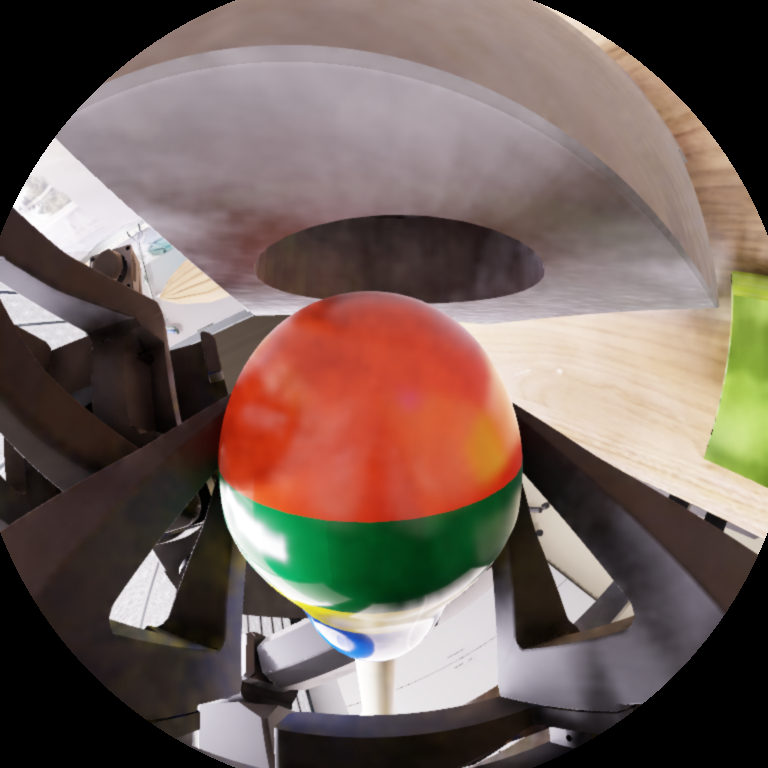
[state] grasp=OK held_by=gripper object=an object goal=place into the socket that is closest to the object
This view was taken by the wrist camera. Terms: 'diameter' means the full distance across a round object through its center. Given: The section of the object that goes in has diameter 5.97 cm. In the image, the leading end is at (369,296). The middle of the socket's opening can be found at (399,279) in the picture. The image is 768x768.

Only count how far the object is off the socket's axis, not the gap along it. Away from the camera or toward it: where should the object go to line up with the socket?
Away from it
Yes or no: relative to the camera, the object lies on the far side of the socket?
No
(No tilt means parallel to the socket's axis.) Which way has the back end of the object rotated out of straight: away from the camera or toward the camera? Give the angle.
Toward the camera, 2°
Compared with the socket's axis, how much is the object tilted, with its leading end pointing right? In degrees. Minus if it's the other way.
-1
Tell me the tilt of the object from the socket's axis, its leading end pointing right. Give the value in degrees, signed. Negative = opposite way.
-1
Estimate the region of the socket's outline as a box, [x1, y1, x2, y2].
[254, 216, 544, 303]
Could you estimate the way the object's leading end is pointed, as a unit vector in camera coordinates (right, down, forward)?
[0.00, -1.00, -0.08]
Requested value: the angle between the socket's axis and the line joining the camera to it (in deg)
75°
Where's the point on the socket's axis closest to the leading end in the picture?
(399,303)
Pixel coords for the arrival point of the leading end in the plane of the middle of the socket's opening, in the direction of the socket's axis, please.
(370,269)
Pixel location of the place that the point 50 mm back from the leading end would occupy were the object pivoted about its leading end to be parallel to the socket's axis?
(369,525)
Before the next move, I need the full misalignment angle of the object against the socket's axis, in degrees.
2°
